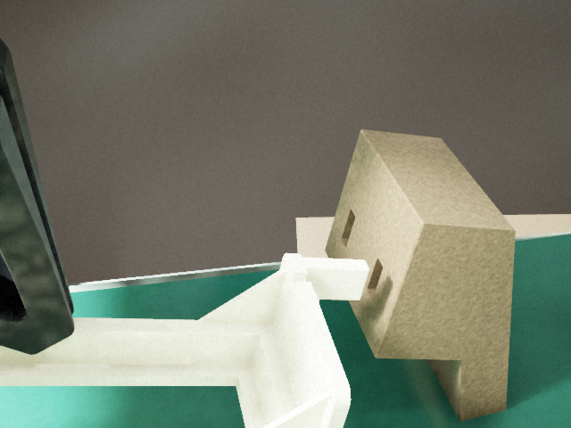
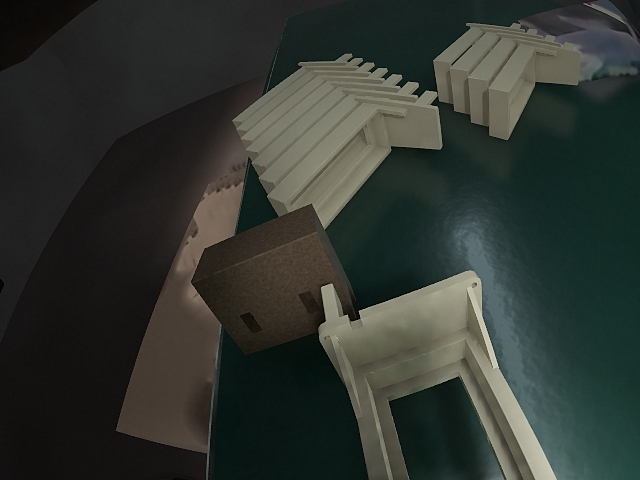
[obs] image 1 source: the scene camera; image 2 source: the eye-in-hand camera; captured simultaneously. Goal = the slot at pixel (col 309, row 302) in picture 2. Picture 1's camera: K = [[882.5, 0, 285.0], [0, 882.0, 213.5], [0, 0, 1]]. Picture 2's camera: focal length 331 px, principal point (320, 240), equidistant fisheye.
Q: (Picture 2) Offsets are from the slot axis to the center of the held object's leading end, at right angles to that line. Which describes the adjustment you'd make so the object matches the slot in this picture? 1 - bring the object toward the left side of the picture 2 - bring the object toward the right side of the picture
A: 1
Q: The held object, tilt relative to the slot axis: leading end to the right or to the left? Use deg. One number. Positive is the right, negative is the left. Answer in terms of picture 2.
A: 0
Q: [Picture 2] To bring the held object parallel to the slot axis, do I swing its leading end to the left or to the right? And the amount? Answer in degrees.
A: 0°
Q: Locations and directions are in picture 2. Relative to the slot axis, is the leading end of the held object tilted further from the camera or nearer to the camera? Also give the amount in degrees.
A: nearer, 2°
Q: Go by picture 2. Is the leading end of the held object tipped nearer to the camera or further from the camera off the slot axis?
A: nearer
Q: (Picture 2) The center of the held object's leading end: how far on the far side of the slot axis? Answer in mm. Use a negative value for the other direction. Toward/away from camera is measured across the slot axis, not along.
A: -10.1
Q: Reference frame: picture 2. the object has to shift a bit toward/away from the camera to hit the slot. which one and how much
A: away, 10.1 mm
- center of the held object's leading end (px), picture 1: (363, 280)
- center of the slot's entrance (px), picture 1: (374, 278)
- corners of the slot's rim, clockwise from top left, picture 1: (377, 257), (383, 267), (372, 300), (366, 289)
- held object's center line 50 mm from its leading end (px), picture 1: (197, 274)
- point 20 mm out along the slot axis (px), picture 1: (315, 275)
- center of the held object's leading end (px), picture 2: (331, 295)
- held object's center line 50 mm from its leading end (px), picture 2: (350, 400)
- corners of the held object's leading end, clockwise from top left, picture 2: (320, 286), (332, 282), (341, 303), (329, 307)
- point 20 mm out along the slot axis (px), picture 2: (313, 333)
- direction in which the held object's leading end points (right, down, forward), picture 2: [-0.09, -0.50, 0.86]
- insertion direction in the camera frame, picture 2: [-0.09, -0.47, 0.88]
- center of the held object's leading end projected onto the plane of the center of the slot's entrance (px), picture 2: (328, 281)
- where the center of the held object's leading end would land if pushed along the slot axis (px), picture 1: (393, 281)
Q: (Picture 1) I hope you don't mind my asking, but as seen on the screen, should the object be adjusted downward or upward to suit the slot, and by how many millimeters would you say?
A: Upward, 0.7 mm
